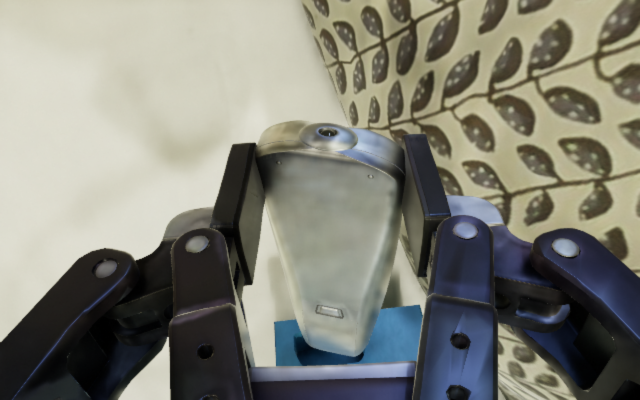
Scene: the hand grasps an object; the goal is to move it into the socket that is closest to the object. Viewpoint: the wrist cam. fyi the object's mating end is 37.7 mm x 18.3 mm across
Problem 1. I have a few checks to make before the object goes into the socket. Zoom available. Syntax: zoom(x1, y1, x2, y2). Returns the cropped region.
zoom(180, 140, 440, 400)
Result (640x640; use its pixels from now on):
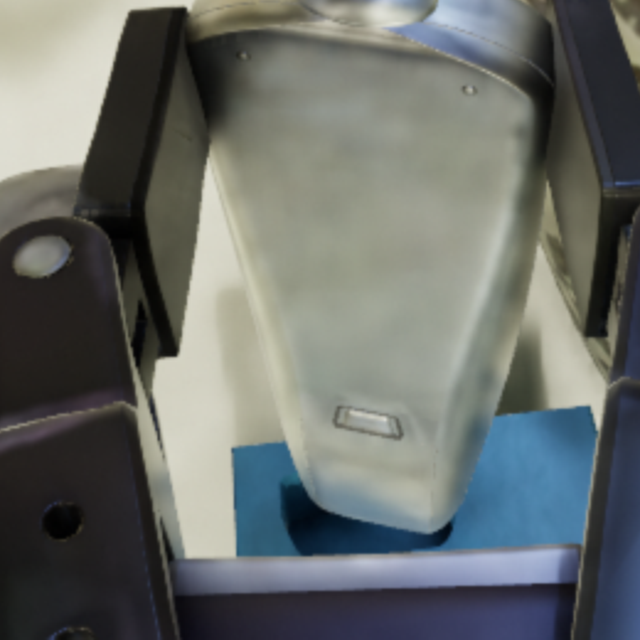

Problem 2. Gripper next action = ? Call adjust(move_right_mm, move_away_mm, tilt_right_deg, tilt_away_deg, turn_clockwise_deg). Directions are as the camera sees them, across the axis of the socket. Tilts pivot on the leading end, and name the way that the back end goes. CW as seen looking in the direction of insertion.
adjust(-3.1, 0.6, 0, 6, -20)

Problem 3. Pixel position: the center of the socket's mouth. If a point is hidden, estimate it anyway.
(370, 507)

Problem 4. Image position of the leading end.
(383, 504)

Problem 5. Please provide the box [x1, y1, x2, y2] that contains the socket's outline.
[279, 456, 458, 560]

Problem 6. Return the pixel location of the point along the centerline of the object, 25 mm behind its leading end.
(382, 464)

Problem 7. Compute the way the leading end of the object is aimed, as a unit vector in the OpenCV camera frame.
[0.04, 0.59, 0.81]

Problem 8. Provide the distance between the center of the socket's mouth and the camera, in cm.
27.5 cm

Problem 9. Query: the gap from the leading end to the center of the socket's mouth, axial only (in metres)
0.0030

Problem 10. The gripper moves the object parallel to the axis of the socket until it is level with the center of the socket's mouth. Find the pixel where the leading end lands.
(383, 509)

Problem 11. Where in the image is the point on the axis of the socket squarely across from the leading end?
(370, 502)
